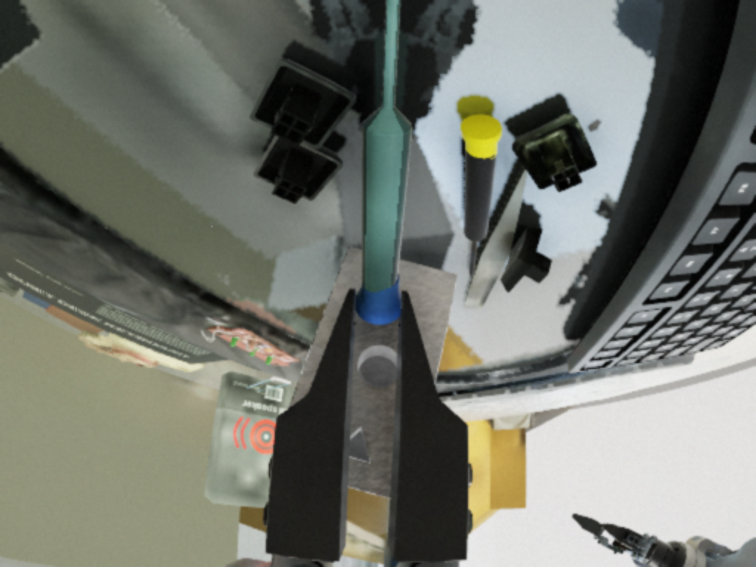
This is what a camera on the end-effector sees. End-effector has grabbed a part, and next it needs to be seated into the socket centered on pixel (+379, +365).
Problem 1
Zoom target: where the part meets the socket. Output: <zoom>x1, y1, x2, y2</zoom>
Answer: <zoom>220, 100, 540, 420</zoom>
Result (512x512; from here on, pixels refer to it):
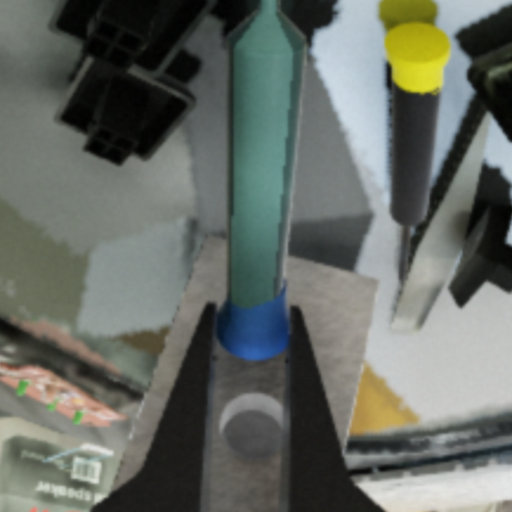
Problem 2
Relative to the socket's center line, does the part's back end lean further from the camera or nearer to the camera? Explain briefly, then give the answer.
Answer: Leading end at [253, 332]
30 mm back along its center line: [262, 171]
If it were straight, that would be at [263, 217]
The difference has a component of 50.6 px further from the camera
At about 7.03 px/mm, that's 50.6 / 7.03 = 7.2 mm
Its back end leans asin(7.2 / 30) = 14° that way, so its leading end points nearer to the camera
Answer: further
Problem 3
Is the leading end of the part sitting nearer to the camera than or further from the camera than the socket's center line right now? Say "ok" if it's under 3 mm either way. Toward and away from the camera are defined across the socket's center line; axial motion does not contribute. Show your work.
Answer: Leading end at [253, 332], socket at [254, 426]
Gap along the axis ≈ 18.4 mm
Pushed straight in, it lands at [250, 373]
Its miss has a component of 51.5 px further from the camera
Scale that way ≈ 5.28 px/mm
Offset = 51.5 / 5.28 = 9.8 mm
Answer: further
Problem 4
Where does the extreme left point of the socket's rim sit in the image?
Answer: [219, 422]
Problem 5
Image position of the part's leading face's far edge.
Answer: [257, 304]
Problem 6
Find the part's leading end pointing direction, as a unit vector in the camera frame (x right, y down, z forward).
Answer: [-0.03, 0.67, 0.74]
